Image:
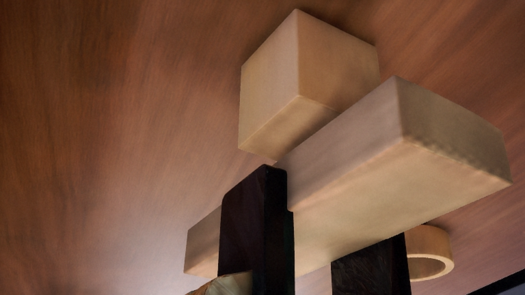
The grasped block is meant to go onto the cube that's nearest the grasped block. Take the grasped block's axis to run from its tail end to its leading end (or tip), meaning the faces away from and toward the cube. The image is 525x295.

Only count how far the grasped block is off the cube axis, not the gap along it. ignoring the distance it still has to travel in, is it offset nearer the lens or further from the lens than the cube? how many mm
further from the lens, 2.5 mm
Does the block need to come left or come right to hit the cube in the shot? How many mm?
Left, 0.6 mm
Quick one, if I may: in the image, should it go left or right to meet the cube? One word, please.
left
